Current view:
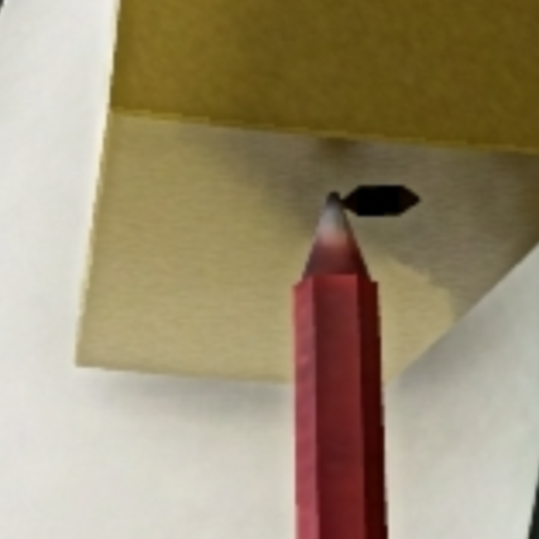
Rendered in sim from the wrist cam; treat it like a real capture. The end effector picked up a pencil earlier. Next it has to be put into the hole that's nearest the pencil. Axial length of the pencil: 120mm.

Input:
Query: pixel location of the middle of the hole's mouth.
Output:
[380, 201]
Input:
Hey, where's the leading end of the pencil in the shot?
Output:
[333, 190]
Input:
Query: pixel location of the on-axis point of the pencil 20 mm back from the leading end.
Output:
[338, 382]
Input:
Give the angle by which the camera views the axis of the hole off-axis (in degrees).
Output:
65°
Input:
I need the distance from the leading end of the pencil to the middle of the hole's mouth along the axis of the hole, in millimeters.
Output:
1.5 mm
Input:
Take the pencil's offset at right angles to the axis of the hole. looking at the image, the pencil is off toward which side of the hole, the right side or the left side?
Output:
the left side
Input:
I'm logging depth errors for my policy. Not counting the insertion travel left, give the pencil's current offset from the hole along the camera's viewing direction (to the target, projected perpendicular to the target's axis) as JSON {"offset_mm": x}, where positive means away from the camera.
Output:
{"offset_mm": -6.3}
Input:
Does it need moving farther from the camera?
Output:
Yes.
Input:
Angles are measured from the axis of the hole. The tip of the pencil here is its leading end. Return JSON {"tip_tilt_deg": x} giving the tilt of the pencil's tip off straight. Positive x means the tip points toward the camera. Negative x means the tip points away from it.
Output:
{"tip_tilt_deg": 6}
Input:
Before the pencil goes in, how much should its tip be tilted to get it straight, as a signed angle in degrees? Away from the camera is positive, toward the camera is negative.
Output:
+6°
